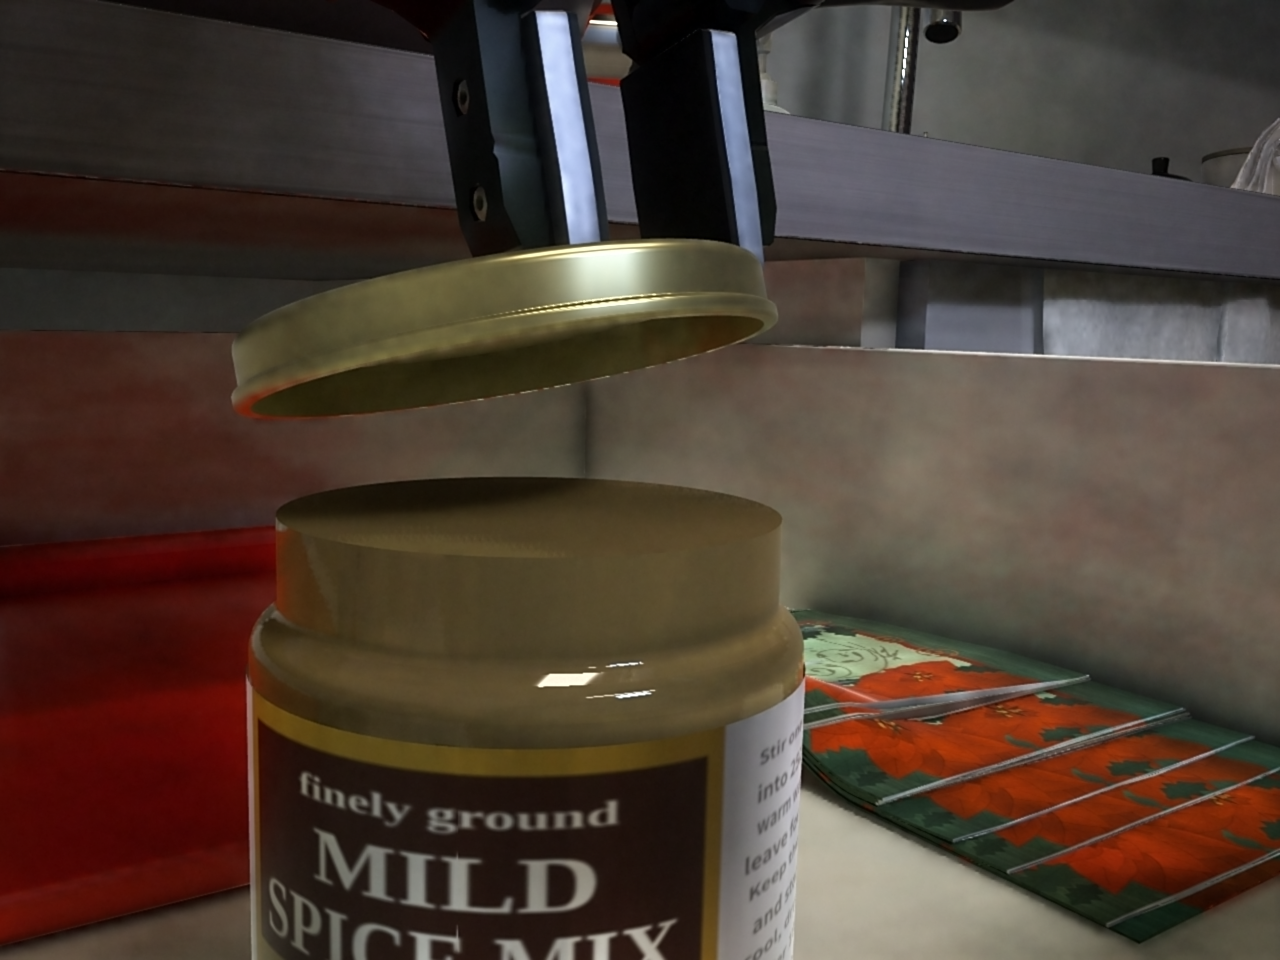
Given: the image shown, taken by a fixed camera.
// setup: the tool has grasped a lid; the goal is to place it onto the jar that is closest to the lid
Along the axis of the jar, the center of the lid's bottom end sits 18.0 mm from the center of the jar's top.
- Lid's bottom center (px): [513, 371]
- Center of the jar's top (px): [533, 508]
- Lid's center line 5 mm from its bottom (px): [506, 335]
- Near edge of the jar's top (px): [536, 558]
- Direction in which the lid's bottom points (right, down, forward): [0.17, 0.98, 0.00]
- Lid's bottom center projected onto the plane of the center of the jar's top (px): [511, 502]
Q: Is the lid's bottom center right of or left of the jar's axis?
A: Left
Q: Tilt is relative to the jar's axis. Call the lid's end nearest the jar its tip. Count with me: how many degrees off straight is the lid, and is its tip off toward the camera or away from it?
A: 8 degrees, toward the camera.
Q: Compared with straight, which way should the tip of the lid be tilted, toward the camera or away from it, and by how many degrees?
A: Away from the camera, 8°
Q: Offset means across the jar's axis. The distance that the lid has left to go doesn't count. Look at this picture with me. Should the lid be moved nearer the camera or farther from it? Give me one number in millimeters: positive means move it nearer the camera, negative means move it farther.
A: +6 mm
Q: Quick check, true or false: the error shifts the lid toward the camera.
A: False
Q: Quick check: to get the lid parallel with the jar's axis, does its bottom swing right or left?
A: Left
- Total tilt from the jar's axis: 14°
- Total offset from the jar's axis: 6 mm
